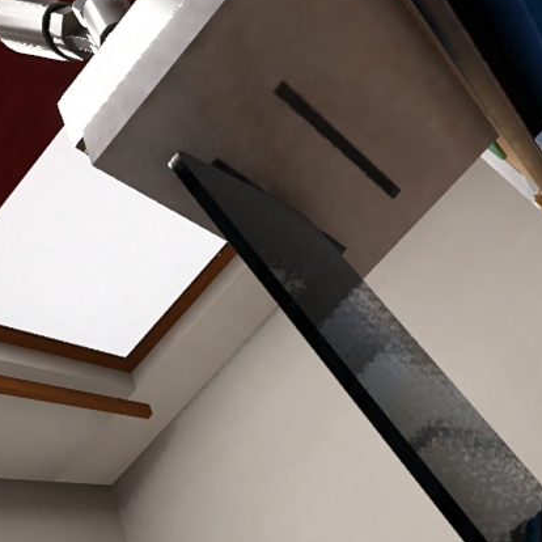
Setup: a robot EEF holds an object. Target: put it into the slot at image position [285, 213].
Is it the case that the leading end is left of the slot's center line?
Yes
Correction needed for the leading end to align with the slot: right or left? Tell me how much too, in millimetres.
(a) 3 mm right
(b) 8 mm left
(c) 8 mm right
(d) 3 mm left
c
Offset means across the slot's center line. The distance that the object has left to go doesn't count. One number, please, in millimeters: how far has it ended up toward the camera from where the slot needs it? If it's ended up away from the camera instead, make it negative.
+27 mm
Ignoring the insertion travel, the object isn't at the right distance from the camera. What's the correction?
Move it farther from the camera.
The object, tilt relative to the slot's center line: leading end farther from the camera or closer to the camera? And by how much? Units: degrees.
17.4 deg closer
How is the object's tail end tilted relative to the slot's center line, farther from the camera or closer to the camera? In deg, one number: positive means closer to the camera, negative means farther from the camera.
-17.4
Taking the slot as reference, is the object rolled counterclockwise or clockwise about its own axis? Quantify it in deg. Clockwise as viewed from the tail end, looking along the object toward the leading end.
1.3 deg counterclockwise
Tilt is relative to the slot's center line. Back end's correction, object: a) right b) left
b
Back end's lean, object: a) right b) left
a
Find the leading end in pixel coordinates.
(245, 189)
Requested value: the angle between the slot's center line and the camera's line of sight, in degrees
36.0
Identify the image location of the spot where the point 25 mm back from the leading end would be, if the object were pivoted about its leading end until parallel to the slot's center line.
(266, 225)
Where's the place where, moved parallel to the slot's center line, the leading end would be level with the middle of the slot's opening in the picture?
(235, 173)
